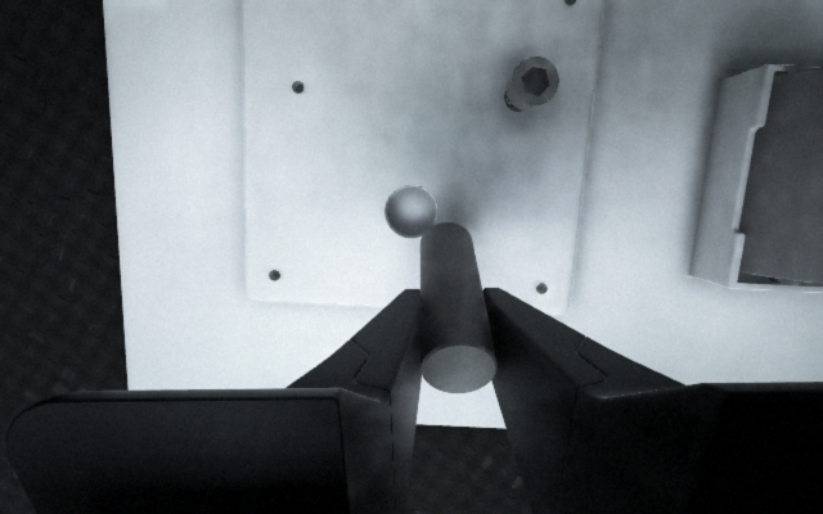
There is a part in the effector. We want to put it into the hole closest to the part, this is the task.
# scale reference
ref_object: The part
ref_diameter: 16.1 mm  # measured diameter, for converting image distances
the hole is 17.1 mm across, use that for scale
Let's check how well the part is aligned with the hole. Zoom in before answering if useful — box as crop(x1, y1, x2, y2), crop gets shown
crop(330, 160, 600, 430)
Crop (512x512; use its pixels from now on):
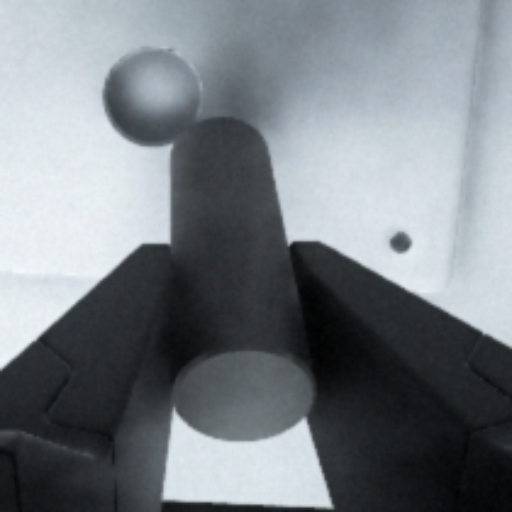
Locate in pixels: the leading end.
[219, 158]
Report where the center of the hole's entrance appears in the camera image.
[153, 97]
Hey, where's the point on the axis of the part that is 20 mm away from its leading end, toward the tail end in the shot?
[227, 235]
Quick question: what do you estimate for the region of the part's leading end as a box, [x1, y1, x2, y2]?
[169, 115, 269, 199]
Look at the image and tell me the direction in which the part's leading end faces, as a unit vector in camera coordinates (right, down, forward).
[0.01, -0.56, 0.83]
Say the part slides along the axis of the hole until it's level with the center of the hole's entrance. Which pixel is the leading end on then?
[214, 150]
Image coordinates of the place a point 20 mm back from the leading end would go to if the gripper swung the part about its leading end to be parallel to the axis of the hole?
[230, 178]
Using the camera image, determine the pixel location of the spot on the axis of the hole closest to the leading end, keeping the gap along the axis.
[152, 100]
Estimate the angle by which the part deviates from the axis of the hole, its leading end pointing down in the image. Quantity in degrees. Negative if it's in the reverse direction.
-25.1
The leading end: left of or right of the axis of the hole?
Right
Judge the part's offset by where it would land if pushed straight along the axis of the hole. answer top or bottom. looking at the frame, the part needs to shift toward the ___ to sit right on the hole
top
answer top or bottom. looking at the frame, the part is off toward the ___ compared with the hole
bottom
